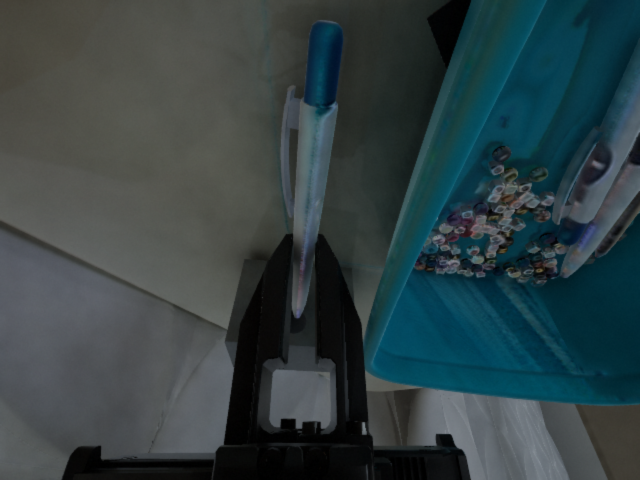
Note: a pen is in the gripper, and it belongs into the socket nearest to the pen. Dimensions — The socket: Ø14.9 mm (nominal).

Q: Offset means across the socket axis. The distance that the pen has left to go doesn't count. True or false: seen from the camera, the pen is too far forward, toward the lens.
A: False

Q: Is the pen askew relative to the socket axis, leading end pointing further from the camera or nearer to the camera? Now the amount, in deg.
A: 3 degrees nearer

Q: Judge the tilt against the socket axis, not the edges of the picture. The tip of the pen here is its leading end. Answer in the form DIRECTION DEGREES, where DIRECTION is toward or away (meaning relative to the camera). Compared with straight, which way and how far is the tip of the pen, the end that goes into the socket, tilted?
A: toward 3

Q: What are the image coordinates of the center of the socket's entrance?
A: [294, 321]

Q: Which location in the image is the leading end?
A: [297, 316]

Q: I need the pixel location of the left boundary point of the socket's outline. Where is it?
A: [281, 320]

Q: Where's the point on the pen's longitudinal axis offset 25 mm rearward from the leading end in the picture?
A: [299, 292]

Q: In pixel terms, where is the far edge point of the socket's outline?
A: [295, 310]

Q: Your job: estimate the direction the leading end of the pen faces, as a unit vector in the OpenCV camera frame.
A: [-0.11, 0.70, 0.71]

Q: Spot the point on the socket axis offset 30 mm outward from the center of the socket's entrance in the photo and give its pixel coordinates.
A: [296, 296]

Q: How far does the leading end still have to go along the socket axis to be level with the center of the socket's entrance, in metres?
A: 0.0022 m

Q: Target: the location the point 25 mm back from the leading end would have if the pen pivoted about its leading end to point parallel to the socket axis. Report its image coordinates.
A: [299, 295]

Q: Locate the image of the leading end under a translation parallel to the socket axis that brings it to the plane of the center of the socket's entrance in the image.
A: [296, 317]
